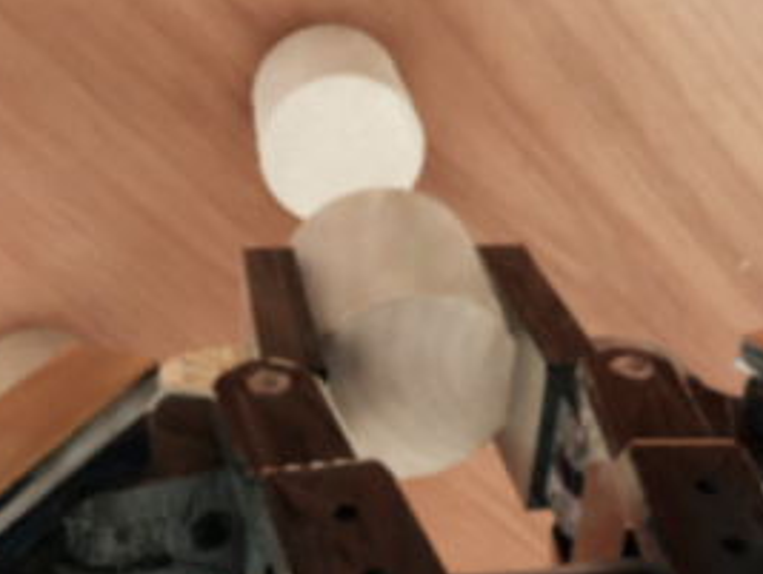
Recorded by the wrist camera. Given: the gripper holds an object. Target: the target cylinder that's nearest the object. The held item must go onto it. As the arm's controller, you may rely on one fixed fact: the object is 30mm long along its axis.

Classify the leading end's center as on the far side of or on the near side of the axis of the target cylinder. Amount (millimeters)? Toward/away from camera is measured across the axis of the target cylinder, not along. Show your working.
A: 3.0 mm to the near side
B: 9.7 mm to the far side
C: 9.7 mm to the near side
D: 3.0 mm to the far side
Leading end at (377, 274), target cylinder at (343, 153)
Gap along the axis ≈ 38.2 mm
Pushed straight on, it lands at (347, 168)
Its miss has a component of 15.8 px to the far side
Scale that way ≈ 5.22 px/mm
Offset = 15.8 / 5.22 = 3.0 mm
Final answer: D
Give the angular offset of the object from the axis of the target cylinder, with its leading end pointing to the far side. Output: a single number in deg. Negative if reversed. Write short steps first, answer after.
If it were straight, the object would be seen about 30° from end-on
It's seen about 31° from end-on
Its back end leans 31 - 30 = 1° to the far side, so its leading end points to the near side
Final answer: -1
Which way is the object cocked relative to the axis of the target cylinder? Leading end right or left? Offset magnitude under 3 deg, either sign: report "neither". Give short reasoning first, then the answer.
Leading end at (377, 274)
20 mm back along its center line: (400, 347)
If it were straight, that would be at (397, 347)
The difference has a component of 3.0 px right
At about 7.62 px/mm, that's 3.0 / 7.62 = 0.4 mm
Its back end leans asin(0.4 / 20) = 1° that way, so its leading end points left
Final answer: neither
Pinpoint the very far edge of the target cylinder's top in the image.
(363, 224)
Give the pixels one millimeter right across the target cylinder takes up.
5.8
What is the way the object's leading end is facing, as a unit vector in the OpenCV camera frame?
[-0.05, -0.32, 0.94]
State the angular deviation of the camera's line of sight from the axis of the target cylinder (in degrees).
24 deg
